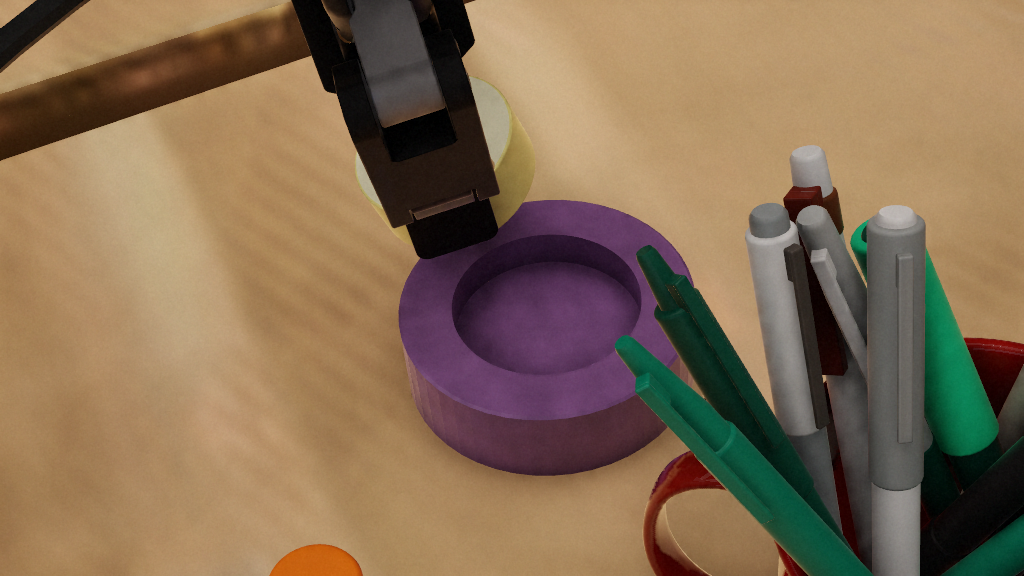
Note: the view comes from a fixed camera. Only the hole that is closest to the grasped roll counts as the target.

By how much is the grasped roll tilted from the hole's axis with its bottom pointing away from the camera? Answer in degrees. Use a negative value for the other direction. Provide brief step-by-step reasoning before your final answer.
Bottom at (458, 181)
10 mm back along its center line: (443, 160)
If it were straight, that would be at (454, 153)
The difference has a component of 3.5 px towards the camera
At about 2.54 px/mm, that's 3.5 / 2.54 = 1.4 mm
Its back end leans asin(1.4 / 10) = 8° that way, so its bottom points away from the camera
Final answer: 8
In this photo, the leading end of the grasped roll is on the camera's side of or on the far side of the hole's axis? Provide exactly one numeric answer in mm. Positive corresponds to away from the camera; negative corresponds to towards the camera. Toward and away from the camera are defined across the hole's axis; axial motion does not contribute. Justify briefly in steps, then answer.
Bottom at (458, 181), hole at (546, 302)
Gap along the axis ≈ 20.9 mm
Pushed straight in, it lands at (465, 235)
Its miss has a component of 75.6 px away from the camera
Scale that way ≈ 2.63 px/mm
Offset = 75.6 / 2.63 = 28.7 mm
Final answer: 28.7
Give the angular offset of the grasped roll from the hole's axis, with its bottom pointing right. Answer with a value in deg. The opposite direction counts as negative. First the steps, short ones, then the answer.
Bottom at (458, 181)
10 mm back along its center line: (443, 160)
If it were straight, that would be at (454, 153)
The difference has a component of 11.2 px left
At about 3.76 px/mm, that's 11.2 / 3.76 = 3.0 mm
Its back end leans asin(3.0 / 10) = 17° that way, so its bottom points right
Final answer: 17
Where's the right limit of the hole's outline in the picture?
(640, 291)
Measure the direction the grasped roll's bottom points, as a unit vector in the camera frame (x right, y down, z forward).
[0.36, 0.51, 0.78]
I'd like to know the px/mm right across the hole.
3.7
